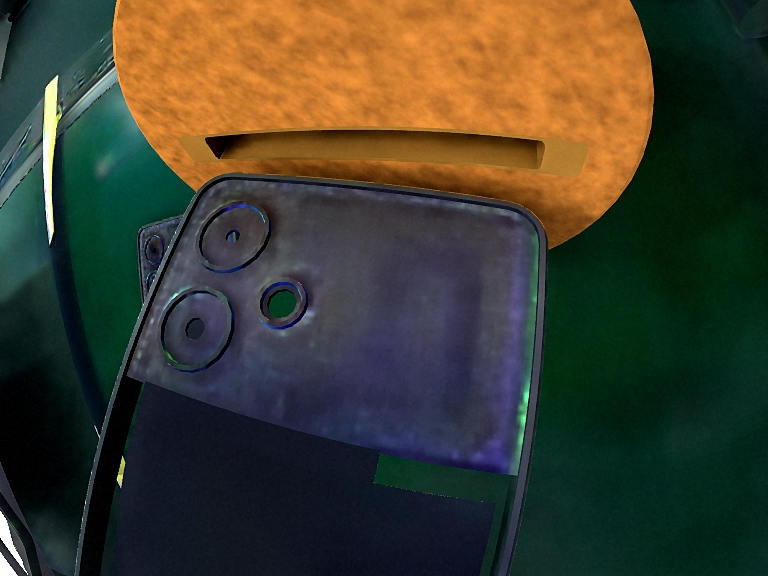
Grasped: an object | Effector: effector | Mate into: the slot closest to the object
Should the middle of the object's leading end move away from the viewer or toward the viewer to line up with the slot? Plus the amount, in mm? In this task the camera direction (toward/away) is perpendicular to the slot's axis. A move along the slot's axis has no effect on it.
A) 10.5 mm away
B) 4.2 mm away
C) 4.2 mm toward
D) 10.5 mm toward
C

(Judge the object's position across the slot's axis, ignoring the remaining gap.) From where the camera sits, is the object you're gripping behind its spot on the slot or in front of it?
Behind

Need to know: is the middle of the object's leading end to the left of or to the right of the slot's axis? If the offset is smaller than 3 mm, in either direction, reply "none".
right

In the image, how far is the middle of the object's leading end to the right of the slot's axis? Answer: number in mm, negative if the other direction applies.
4.1

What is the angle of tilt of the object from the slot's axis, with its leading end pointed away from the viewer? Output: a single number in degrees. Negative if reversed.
0

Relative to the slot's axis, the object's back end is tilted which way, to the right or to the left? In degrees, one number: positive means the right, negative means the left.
-1

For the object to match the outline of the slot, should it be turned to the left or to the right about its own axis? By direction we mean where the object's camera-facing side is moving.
left

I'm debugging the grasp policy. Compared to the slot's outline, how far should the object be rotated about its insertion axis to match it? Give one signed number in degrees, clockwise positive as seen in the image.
-4°
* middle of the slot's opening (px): (355, 144)
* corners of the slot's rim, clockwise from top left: (202, 137), (546, 141), (540, 170), (218, 159)
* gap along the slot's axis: 8.0 mm
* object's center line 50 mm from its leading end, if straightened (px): (298, 433)
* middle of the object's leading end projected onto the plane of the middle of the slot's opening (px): (370, 161)
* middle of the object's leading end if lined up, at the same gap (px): (346, 171)
